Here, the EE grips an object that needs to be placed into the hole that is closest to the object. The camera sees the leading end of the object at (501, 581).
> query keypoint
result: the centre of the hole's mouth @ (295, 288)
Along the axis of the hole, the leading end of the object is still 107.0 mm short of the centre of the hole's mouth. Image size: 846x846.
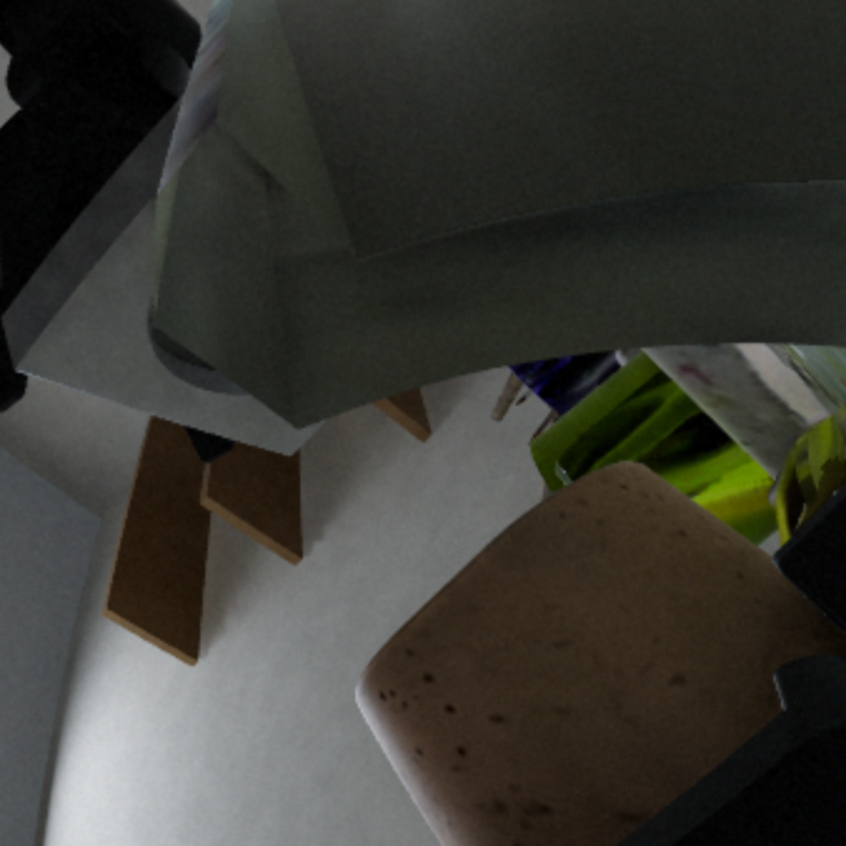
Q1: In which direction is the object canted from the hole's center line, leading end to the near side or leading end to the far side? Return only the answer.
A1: Near side
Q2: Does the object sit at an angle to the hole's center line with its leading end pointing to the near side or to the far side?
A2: Near side
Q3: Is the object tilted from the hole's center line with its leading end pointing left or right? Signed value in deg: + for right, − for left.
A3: -6
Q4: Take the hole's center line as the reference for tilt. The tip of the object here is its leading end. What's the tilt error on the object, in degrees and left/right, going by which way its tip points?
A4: 6° left
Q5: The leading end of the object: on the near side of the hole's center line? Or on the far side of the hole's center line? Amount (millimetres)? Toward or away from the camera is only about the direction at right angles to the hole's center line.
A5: Near side, 14 mm
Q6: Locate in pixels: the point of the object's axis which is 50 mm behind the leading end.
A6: (668, 760)
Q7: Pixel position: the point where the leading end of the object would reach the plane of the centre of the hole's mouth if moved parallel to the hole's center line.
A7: (286, 253)
